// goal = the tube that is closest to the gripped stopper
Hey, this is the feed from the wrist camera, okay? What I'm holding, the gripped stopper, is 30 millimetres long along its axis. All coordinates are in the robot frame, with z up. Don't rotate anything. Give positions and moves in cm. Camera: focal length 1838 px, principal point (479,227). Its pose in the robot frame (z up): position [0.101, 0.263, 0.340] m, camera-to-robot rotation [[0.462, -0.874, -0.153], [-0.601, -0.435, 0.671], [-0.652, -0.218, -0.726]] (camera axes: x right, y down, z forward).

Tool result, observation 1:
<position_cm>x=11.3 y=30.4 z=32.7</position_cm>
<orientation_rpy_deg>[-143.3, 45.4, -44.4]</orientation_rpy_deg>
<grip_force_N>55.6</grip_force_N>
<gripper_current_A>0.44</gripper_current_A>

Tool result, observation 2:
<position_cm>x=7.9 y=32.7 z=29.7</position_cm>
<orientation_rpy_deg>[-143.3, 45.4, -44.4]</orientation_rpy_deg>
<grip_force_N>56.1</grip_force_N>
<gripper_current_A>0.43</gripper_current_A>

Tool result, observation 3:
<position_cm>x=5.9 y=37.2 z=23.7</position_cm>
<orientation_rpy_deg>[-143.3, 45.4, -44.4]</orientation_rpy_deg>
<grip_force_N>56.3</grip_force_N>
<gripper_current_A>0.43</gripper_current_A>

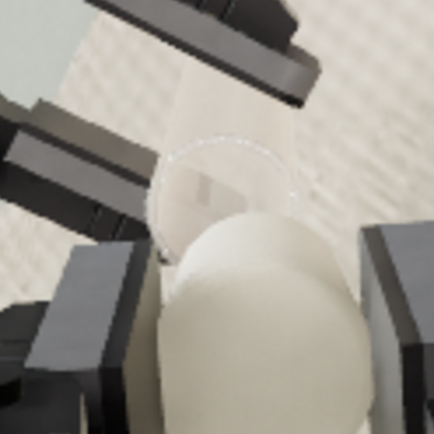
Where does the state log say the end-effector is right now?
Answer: x=5.9 y=37.2 z=23.7

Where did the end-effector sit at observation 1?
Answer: x=11.3 y=30.4 z=32.7

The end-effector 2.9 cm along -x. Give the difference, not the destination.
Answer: x=-2.9 y=0.0 z=0.0
